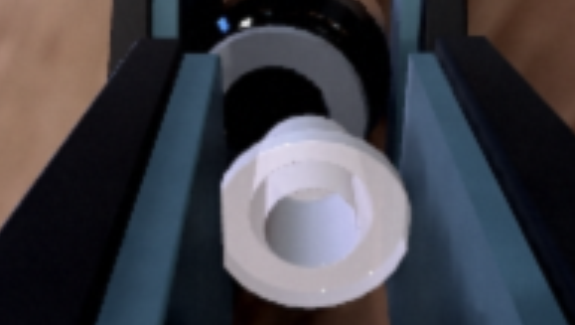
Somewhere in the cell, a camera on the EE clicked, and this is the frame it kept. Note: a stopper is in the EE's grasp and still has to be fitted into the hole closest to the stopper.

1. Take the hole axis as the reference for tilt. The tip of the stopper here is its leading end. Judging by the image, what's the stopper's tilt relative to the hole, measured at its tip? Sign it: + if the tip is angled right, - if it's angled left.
-8°
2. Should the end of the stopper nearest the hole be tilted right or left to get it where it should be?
right
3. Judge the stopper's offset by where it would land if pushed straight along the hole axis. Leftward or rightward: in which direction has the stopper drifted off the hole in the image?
Rightward
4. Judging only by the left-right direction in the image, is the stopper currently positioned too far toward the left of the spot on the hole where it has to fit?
No
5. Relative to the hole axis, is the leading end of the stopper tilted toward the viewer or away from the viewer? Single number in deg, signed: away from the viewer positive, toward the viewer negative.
-7
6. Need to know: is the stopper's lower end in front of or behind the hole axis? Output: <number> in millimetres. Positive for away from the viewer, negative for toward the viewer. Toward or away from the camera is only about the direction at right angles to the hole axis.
1.9
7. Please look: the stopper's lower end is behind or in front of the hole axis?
Behind
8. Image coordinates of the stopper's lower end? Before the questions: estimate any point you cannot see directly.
(307, 160)
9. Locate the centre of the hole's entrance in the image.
(274, 122)
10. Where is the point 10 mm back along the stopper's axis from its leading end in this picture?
(311, 215)
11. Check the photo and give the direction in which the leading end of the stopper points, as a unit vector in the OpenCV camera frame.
[0.01, -0.49, 0.87]
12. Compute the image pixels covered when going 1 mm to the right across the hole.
9.8
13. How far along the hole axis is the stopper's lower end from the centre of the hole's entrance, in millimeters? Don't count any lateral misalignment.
2.9 mm
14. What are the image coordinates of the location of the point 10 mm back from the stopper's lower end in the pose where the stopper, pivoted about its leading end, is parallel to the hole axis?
(299, 198)
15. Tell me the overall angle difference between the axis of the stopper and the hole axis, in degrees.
11
